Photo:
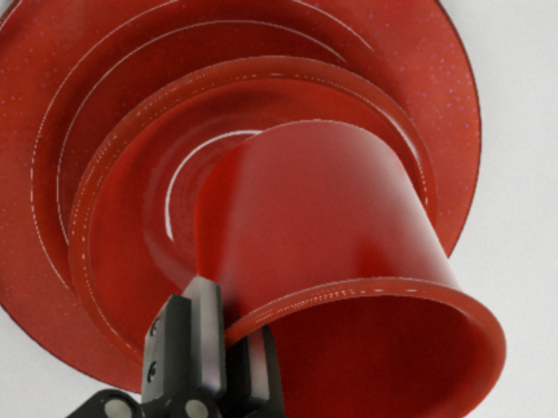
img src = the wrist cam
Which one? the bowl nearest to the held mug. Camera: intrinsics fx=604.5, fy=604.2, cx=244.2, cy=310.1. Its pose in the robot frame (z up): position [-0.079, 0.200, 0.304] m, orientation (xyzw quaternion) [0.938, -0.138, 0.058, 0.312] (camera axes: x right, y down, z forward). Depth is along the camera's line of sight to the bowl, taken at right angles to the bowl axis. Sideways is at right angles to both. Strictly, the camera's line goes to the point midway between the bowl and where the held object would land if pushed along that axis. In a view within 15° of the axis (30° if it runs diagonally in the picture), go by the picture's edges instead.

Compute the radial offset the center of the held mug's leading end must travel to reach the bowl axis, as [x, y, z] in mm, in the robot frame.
[-15.8, -31.3, 0.0]
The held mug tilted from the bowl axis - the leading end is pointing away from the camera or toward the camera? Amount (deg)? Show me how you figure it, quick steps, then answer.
If it were straight, the held mug would be seen about 31° from end-on
It's seen about 41° from end-on
Its tail end leans 41 - 31 = 10° away from the camera, so its leading end points toward the camera
=> toward, 10°
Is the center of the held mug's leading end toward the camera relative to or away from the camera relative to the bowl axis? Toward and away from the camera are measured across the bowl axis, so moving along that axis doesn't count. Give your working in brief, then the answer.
Leading end at (300,211), bowl at (260,253)
Gap along the axis ≈ 30.5 mm
Pushed straight in, it lands at (280,179)
Its miss has a component of 55.1 px toward the camera
Scale that way ≈ 2.03 px/mm
Offset = 55.1 / 2.03 = 27.1 mm
=> toward
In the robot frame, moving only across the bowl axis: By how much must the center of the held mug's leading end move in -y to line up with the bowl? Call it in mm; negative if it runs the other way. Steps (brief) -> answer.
Move right ≈ -22.2 mm, along [0.98, 0.22, 0.00]
Move away from the camera ≈ 27.2 mm, along [0.22, -0.98, 0.00]
y: -22.2 × 0.22 + 27.2 × -0.98 = -31.5 mm
=> 31.5
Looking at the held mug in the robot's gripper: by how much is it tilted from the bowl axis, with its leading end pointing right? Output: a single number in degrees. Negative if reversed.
11
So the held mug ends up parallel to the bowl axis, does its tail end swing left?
no
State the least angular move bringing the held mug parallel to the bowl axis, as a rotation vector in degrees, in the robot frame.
[-12, 8, 0]
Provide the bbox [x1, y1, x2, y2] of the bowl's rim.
[86, 80, 419, 380]
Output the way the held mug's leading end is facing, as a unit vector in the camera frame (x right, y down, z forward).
[-0.10, -0.75, 0.65]
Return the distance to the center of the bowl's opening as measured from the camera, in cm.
27.1 cm
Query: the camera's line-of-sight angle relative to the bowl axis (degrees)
32°
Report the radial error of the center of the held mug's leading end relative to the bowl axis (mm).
35.1 mm
